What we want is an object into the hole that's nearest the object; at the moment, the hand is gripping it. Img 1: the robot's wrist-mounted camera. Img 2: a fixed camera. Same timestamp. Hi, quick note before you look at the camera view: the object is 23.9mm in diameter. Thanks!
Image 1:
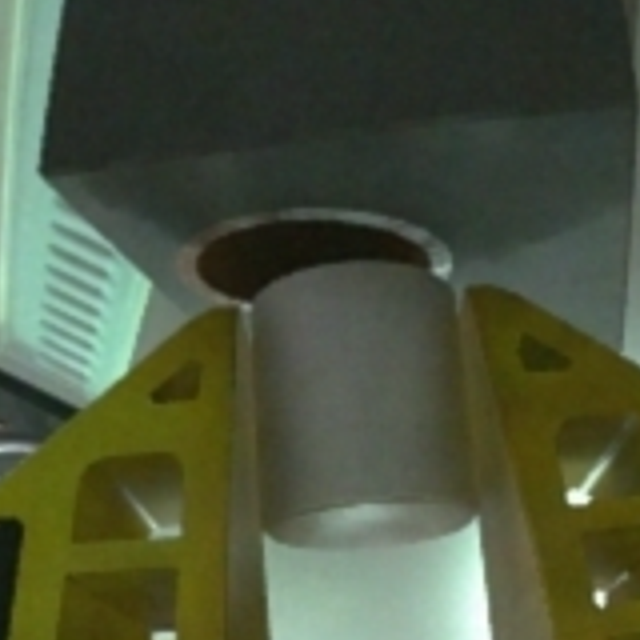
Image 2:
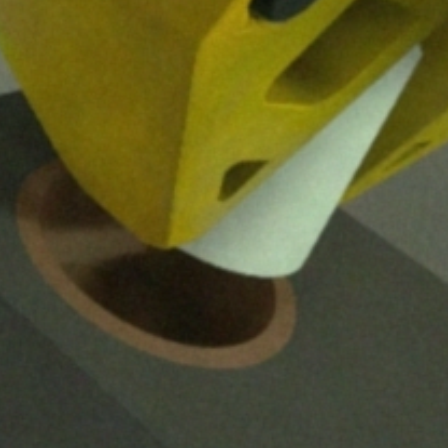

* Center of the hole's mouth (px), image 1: [313, 270]
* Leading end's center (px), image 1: [353, 309]
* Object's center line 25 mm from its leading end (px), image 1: [371, 520]
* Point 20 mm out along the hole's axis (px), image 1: [314, 436]
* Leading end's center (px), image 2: [206, 205]
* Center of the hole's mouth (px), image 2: [160, 246]
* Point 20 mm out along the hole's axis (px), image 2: [243, 92]
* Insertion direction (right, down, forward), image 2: [-0.40, 0.83, 0.39]
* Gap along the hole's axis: 5.0 mm
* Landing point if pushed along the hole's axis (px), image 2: [187, 239]
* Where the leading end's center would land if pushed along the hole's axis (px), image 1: [352, 269]
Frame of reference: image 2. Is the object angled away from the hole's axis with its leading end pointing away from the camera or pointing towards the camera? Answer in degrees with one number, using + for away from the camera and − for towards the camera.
-5
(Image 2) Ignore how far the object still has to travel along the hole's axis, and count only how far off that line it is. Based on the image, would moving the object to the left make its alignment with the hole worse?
No
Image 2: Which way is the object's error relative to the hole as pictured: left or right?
Right
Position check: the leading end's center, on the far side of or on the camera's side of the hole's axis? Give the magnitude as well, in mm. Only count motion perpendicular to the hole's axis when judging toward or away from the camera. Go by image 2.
Far side, 4.0 mm
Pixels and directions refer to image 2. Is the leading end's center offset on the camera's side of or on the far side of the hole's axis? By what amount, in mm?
Far side, 4.0 mm
